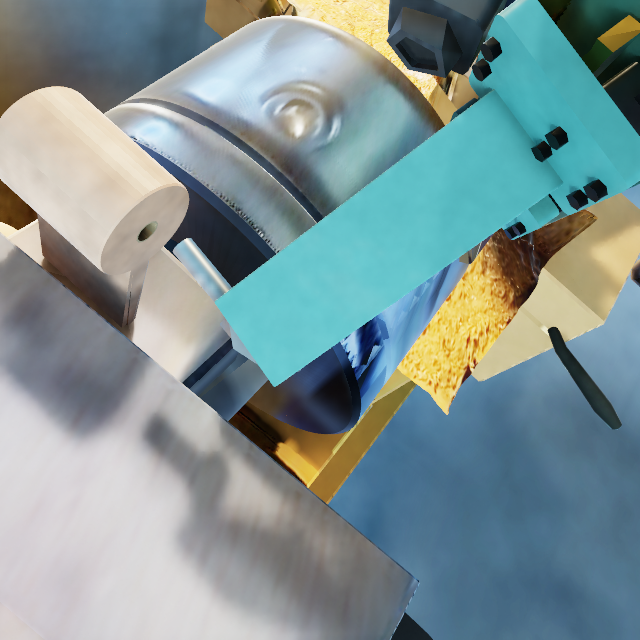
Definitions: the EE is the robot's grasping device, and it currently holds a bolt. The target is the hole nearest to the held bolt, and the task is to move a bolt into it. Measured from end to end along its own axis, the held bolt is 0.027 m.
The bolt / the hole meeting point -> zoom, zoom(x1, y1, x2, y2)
zoom(80, 140, 260, 320)
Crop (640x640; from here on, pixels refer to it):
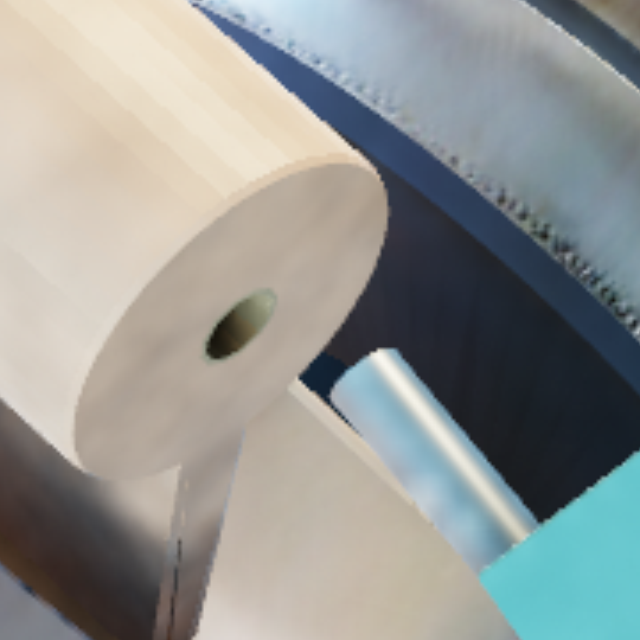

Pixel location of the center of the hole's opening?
[239, 326]

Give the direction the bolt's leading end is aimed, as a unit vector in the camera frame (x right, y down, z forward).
[-0.64, -0.77, 0.02]

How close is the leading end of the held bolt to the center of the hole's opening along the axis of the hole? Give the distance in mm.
12.2 mm

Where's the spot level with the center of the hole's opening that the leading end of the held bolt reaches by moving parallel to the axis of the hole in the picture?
[239, 264]

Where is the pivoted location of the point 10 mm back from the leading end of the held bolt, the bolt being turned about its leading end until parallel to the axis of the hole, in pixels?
[465, 467]

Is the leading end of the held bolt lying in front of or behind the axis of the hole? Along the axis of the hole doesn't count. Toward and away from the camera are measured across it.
in front

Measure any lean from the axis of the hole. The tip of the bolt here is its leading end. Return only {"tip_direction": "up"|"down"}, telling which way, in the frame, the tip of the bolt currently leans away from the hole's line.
{"tip_direction": "up"}

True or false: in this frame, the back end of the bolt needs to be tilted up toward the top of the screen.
True

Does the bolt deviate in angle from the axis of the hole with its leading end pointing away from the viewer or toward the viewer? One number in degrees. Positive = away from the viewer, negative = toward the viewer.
-2
